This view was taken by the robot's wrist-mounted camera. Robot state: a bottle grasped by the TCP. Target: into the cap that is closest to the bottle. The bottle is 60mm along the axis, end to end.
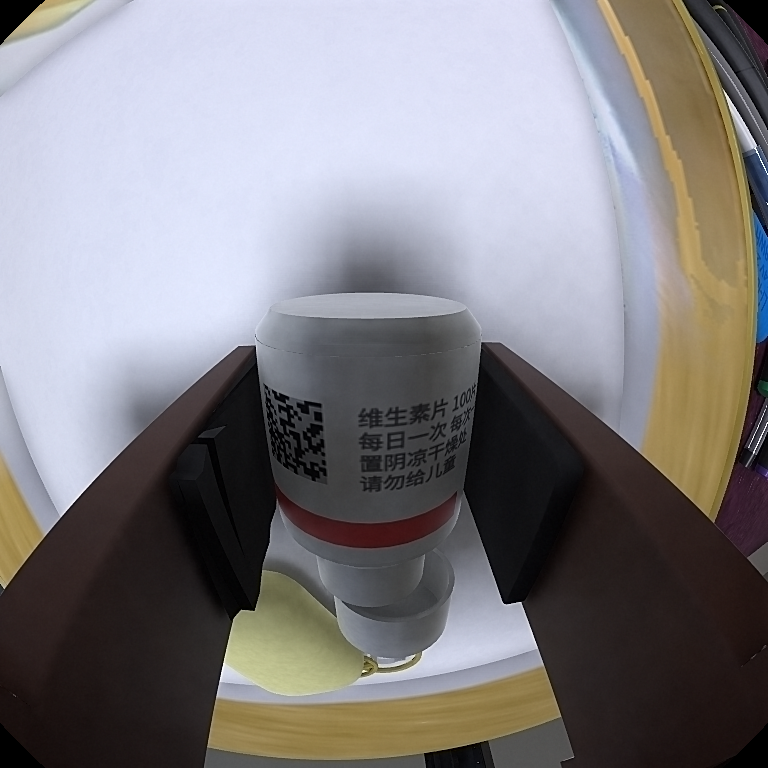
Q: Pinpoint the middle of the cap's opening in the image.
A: x=393, y=574
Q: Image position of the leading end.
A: x=370, y=565
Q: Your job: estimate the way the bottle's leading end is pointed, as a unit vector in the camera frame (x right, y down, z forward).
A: [-0.01, 0.94, 0.35]
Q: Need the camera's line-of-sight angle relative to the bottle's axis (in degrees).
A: 40
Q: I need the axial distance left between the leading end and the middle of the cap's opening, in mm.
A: 5
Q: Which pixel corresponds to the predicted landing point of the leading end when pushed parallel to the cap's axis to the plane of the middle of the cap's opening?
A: x=371, y=577
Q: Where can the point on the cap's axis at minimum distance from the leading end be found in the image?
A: x=393, y=561
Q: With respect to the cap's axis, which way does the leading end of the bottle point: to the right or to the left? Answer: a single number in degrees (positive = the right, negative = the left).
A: 0
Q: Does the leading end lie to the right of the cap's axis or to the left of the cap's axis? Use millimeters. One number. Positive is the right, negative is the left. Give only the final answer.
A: -5
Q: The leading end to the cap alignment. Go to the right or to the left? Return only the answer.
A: Right
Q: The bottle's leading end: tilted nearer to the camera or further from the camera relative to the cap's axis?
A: Further
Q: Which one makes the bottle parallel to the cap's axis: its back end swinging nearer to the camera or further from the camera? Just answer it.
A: Further
